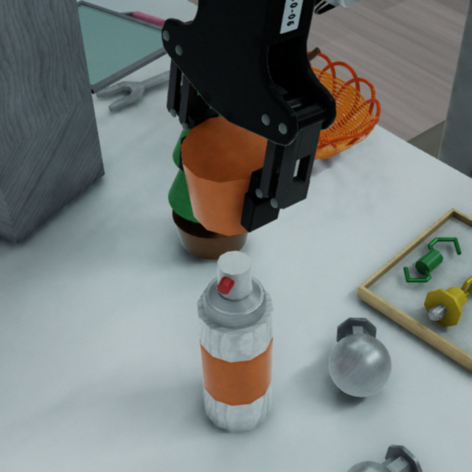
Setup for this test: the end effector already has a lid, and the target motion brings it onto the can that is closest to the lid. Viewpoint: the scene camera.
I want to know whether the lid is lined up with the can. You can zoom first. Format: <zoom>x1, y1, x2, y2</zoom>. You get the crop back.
<zoom>130, 110, 330, 310</zoom>
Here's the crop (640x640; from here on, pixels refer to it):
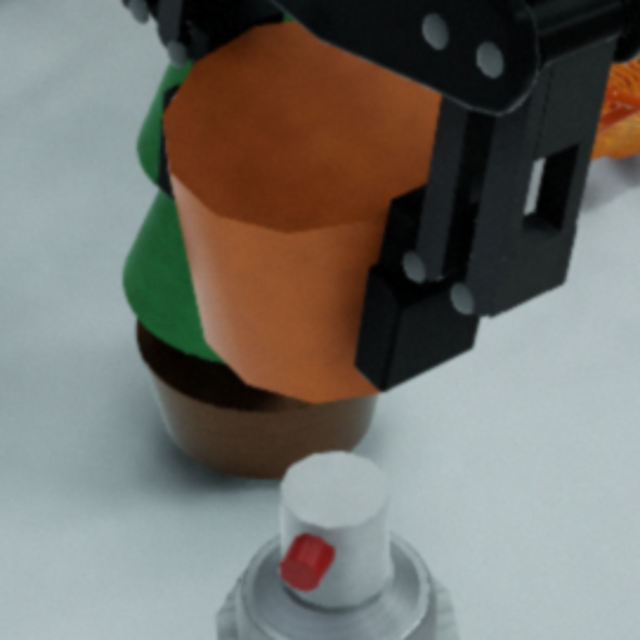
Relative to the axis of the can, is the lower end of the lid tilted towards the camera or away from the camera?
Away
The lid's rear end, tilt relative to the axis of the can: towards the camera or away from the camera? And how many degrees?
10 deg towards
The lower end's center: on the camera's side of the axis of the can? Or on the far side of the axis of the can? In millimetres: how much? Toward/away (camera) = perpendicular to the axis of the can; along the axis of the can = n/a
5 mm to the far side
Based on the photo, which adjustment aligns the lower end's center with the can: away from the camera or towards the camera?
Towards
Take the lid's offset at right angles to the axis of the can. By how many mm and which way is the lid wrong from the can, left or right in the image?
1 mm right
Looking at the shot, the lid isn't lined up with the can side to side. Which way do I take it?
Left
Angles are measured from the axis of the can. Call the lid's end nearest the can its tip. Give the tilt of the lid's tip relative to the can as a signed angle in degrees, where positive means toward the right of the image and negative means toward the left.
+5°
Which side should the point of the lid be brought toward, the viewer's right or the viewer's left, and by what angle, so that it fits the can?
The viewer's left, 5°
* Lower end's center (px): [333, 294]
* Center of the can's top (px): [334, 488]
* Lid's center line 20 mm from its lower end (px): [321, 210]
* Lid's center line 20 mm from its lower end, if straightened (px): [331, 194]
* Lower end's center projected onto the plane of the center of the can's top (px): [337, 468]
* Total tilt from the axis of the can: 11 deg
